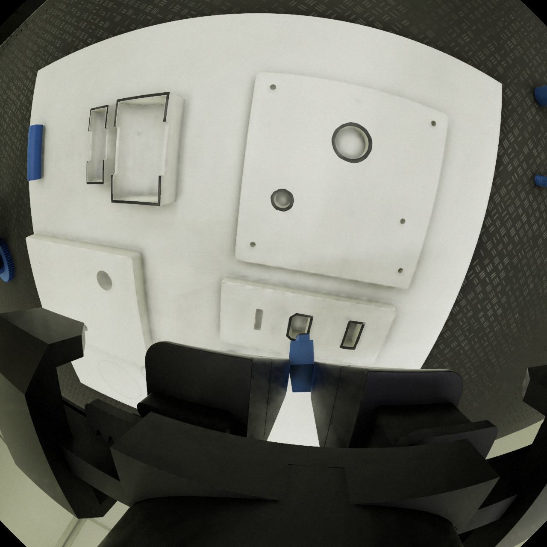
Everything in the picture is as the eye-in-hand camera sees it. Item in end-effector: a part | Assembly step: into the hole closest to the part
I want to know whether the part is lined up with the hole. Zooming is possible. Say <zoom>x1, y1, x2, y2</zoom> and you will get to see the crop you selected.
<zoom>240, 260, 360, 380</zoom>
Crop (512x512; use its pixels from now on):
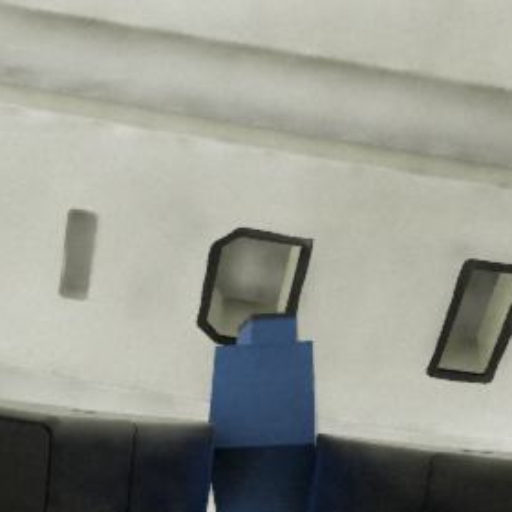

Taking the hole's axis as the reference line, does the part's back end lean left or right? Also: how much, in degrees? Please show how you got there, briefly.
Leading end at (271, 361)
20 mm back along its center line: (268, 468)
If it were straight, that would be at (267, 465)
The difference has a component of 1.3 px right
At about 8.38 px/mm, that's 1.3 / 8.38 = 0.2 mm
Its back end leans asin(0.2 / 20) = 1° that way, so its leading end points left
Answer: Right, 1°

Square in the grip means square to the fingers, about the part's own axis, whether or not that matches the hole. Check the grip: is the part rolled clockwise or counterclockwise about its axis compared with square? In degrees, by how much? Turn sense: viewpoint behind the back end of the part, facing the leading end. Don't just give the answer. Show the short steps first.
Across its leading end, its midline runs from (242, 363) to (300, 359)
Square in the fingers, that would run from (242, 359) to (300, 363)
So it's rolled about 10° counterclockwise
Answer: Counterclockwise, 10°

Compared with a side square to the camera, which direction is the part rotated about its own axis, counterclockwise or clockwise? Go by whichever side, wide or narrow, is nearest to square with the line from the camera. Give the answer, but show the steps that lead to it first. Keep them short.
Across its leading end, its midline runs from (242, 363) to (300, 359)
Square to the camera, that would run from (241, 360) to (300, 361)
So it's rolled about 5° counterclockwise
Answer: Counterclockwise

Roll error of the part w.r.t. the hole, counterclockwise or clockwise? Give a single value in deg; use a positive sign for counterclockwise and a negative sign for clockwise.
16

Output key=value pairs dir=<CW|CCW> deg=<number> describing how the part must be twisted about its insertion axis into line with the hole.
dir=CW deg=16

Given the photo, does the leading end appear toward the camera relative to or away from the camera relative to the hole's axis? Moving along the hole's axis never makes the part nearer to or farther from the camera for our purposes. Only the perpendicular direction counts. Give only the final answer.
Toward

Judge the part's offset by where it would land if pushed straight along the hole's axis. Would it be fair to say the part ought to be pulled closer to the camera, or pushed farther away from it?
pushed

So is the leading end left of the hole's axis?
No

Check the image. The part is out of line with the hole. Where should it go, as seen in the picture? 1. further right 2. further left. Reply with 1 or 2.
2

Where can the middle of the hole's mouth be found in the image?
(251, 292)

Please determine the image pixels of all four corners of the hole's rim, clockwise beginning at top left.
(224, 233), (302, 246), (276, 346), (203, 335)

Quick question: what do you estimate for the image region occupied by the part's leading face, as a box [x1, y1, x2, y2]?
[238, 311, 303, 406]

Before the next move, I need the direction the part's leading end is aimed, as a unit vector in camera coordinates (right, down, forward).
[0.11, -0.42, 0.90]

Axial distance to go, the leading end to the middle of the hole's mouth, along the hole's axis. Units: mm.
23.7 mm

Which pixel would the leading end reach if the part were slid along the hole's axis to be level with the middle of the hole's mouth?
(274, 263)
